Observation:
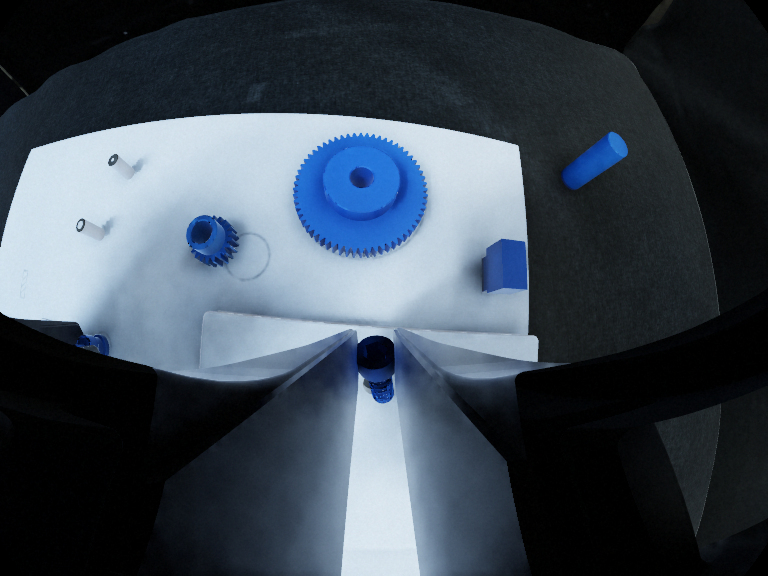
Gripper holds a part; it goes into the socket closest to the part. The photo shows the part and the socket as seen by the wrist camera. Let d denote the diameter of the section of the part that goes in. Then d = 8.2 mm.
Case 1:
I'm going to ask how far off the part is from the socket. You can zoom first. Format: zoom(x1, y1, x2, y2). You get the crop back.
zoom(300, 310, 440, 450)
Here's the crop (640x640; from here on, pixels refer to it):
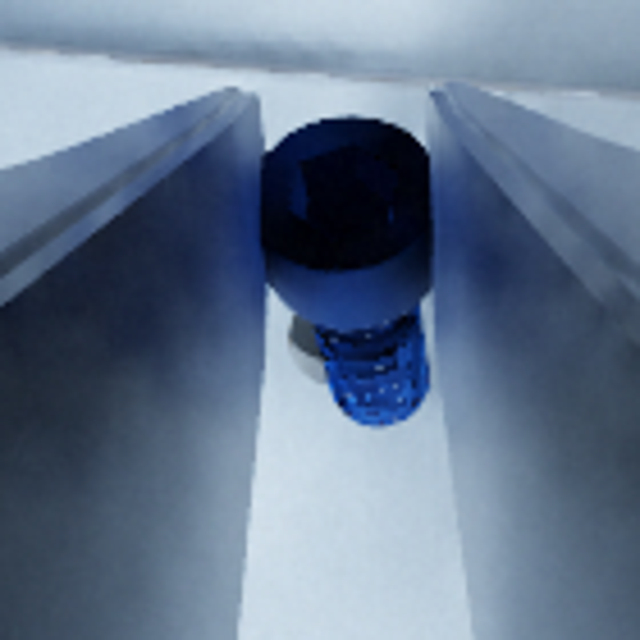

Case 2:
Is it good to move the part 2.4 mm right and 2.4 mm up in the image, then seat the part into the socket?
Not yet. That move goes the wrong way. Swing the part's back end 10° right and 37° down in the image, pivoting on its leading end. Move the part 2.4 mm left and 2.4 mm up in the image. Then slide it straight in.

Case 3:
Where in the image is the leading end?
[379, 382]

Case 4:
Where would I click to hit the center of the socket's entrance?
[340, 336]

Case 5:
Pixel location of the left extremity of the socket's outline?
[289, 337]

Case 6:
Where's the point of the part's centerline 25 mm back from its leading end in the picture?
[348, 216]

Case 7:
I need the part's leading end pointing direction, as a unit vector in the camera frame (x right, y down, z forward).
[0.08, 0.72, 0.69]

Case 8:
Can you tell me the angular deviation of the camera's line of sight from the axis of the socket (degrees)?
10°

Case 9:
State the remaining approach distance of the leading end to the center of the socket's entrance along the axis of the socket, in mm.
Can't tell exactly when looking along the axis: roughly 0 to 14 mm. A side view would help.

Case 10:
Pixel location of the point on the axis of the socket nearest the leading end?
[350, 354]

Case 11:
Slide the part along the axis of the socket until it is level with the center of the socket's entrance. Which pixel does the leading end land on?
[367, 362]

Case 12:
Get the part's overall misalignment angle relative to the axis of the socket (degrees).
39°
